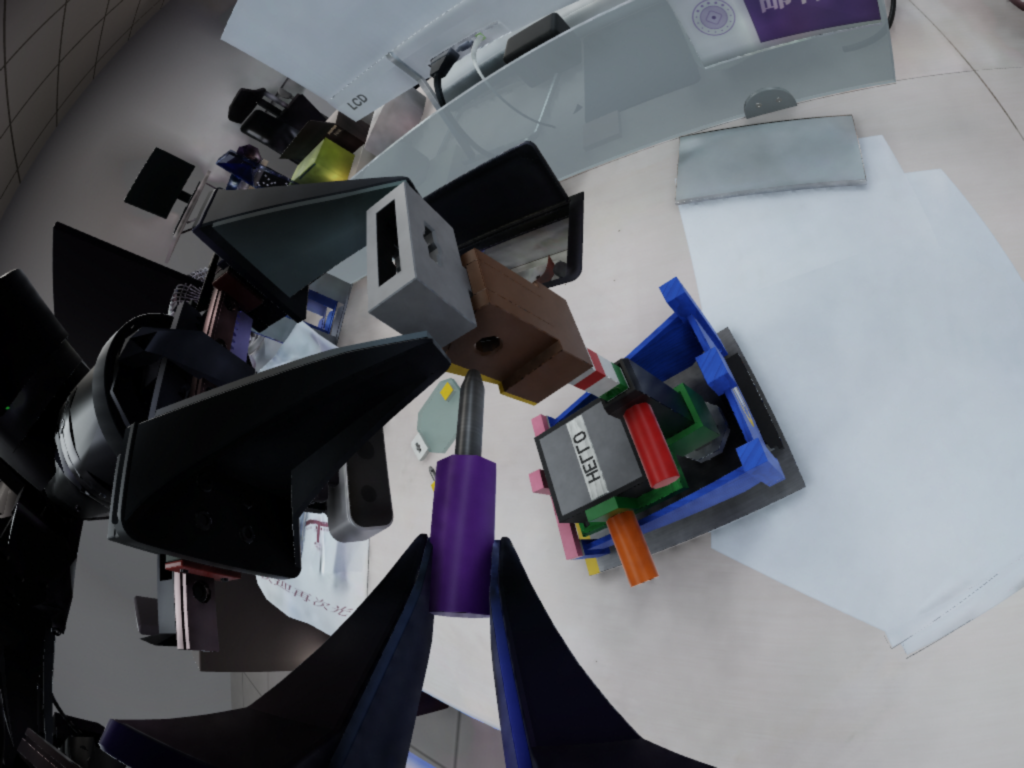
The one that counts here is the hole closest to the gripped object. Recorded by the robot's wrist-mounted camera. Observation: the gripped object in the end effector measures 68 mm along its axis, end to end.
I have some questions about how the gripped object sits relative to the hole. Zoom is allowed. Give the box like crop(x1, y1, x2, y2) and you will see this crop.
crop(390, 320, 550, 480)
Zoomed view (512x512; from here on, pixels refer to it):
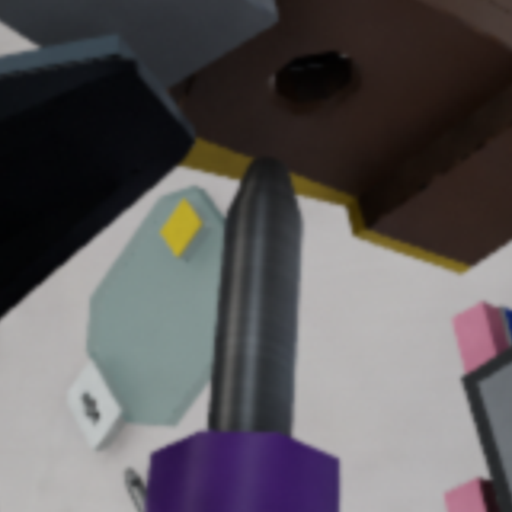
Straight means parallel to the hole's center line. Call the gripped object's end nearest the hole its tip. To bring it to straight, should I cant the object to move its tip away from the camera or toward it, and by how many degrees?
Tip toward the camera, 3.5°
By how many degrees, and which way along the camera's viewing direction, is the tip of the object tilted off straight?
3.5° away from the camera
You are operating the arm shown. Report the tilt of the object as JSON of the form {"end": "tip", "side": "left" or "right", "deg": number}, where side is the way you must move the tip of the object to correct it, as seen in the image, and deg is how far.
{"end": "tip", "side": "left", "deg": 14.0}
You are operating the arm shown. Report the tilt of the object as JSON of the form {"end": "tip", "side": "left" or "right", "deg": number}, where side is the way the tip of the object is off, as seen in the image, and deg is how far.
{"end": "tip", "side": "right", "deg": 14.0}
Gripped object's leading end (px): [268, 167]
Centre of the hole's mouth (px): [315, 83]
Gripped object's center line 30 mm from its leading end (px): [247, 469]
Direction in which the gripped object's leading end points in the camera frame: [0.01, -0.82, 0.57]
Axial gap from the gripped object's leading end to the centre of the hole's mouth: 8 mm
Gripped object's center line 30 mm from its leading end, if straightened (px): [339, 465]
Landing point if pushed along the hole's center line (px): [253, 101]
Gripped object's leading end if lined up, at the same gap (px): [332, 147]
